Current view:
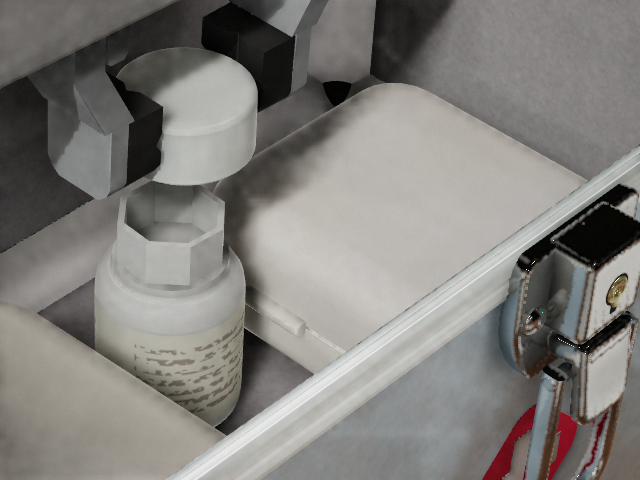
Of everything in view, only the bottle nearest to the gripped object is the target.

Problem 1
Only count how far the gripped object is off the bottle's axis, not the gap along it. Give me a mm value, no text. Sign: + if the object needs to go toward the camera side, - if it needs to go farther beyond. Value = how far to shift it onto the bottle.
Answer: -5.2
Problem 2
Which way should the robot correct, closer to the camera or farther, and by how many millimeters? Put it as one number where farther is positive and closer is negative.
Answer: +5.2 mm
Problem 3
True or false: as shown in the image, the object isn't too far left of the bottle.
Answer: True
